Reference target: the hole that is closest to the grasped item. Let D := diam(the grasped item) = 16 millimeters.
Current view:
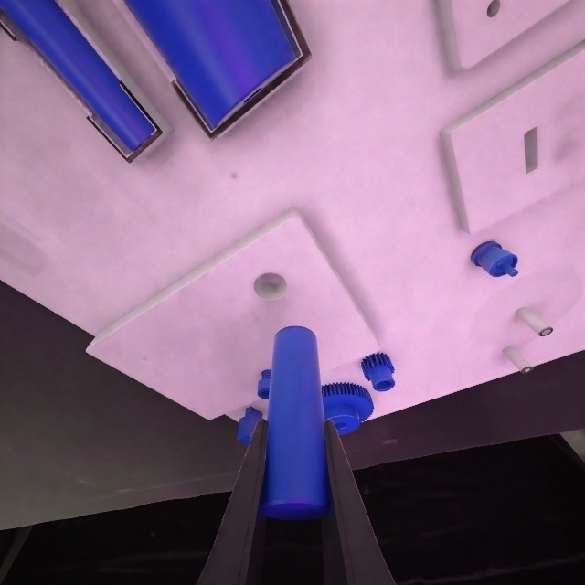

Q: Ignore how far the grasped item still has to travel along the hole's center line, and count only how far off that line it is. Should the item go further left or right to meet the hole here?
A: left
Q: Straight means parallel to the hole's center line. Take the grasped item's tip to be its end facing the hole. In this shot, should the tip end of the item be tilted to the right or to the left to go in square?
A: It should be tilted to the left.
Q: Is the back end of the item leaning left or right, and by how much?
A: Left, 3°
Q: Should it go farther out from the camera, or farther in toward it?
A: Farther out from the camera, 4 mm.
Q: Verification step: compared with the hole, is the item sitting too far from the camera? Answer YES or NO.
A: NO
